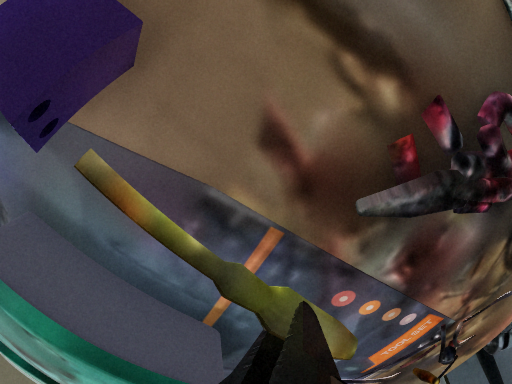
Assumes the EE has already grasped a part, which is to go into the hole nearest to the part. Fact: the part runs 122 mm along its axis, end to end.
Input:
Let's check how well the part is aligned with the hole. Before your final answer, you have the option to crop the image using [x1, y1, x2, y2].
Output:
[20, 80, 190, 250]
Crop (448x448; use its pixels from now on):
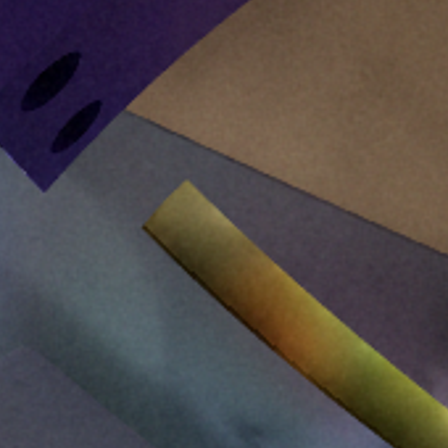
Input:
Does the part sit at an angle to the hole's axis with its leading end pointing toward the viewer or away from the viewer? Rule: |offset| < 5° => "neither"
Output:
neither
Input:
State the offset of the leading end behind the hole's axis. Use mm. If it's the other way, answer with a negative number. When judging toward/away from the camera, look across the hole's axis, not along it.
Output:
-2.0
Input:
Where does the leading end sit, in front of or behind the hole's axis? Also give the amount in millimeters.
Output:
in front, 2.0 mm
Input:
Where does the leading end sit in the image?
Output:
(162, 202)
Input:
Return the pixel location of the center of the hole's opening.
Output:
(51, 82)
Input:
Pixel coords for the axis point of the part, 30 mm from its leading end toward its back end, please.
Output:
(392, 409)
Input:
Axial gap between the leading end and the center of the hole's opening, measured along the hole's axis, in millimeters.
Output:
20.4 mm
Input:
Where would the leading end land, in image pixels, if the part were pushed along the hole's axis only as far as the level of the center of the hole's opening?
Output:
(45, 74)
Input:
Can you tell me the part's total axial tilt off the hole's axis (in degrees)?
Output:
1°
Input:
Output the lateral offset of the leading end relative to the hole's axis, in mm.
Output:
2.0 mm
